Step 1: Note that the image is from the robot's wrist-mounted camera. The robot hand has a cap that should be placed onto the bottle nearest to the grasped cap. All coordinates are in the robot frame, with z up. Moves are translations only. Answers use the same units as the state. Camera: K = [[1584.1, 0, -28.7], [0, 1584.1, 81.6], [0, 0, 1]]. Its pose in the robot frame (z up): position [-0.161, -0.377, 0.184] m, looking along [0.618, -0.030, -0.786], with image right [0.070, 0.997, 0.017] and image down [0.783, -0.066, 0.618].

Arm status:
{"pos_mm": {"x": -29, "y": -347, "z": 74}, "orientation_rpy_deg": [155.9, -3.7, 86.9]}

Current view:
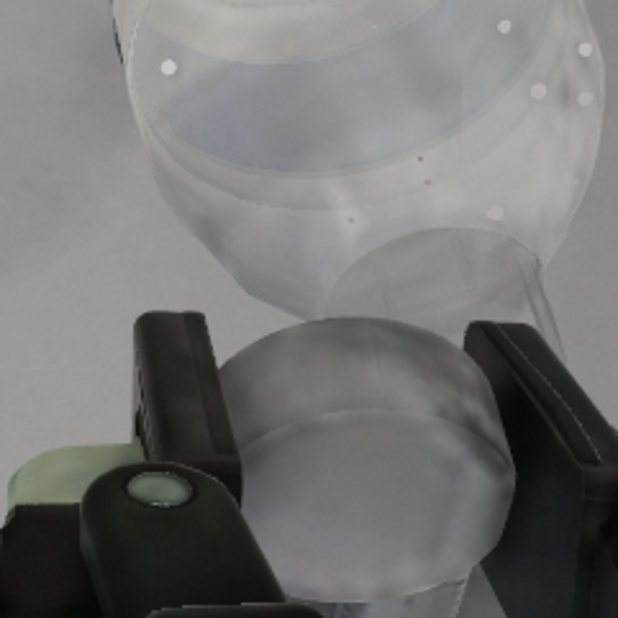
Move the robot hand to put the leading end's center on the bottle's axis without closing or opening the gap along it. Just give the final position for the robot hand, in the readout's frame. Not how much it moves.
{"x": -21, "y": -332, "z": 74}
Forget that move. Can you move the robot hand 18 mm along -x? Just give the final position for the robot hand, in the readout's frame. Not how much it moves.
{"x": -47, "y": -347, "z": 74}
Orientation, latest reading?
[155.9, -3.7, 86.9]
